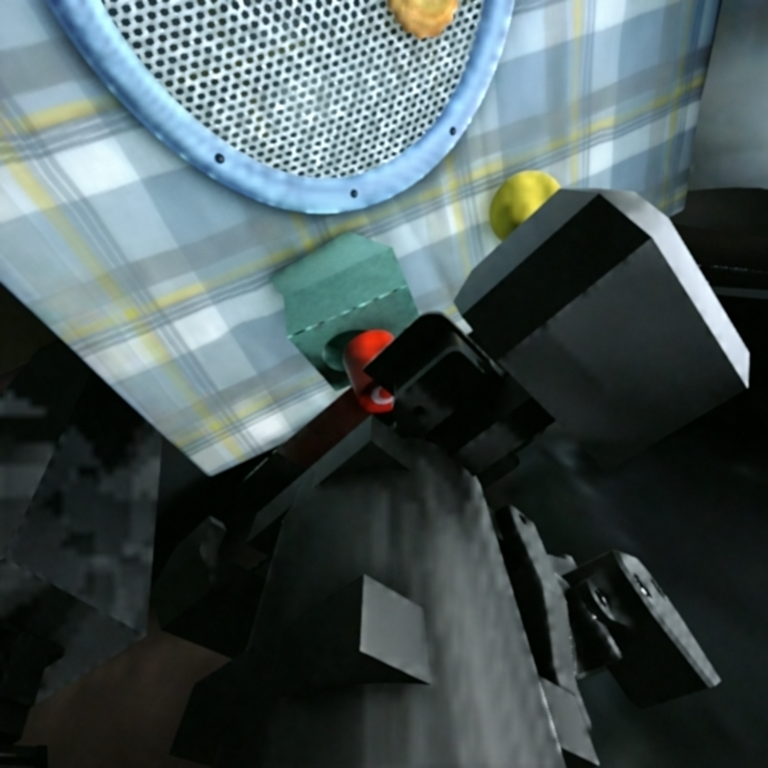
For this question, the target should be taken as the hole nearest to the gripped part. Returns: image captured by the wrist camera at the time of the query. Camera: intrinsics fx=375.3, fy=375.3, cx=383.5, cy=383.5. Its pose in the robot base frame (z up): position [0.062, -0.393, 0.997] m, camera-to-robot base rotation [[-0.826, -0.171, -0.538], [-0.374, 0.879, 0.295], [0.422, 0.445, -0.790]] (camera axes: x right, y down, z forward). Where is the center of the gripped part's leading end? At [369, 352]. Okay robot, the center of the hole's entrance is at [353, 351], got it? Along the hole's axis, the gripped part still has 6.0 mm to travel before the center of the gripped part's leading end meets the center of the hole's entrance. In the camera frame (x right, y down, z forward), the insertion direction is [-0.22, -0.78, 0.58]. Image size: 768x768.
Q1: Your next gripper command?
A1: Tilt the gripped part's rear end 7° left and 2° to the far side, pivoting on its leading end. Shift the gripped part 8.5 mm left and 3.4 mm to the far side. Then push it straight in.

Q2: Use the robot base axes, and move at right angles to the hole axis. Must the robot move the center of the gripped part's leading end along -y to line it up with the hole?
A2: No

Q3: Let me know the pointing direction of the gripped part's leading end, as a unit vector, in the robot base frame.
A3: [0.08, -0.33, -0.94]

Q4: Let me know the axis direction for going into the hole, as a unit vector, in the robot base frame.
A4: [0.00, -0.43, -0.90]

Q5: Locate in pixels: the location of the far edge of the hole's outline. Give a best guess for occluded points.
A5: [358, 370]

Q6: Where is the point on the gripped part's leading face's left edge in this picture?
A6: [342, 361]

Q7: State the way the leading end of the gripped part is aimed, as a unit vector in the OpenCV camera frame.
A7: [-0.34, -0.72, 0.60]

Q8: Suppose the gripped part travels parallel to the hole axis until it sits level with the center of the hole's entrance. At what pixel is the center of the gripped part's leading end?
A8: [367, 343]

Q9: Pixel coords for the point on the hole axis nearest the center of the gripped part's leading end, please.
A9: [354, 360]
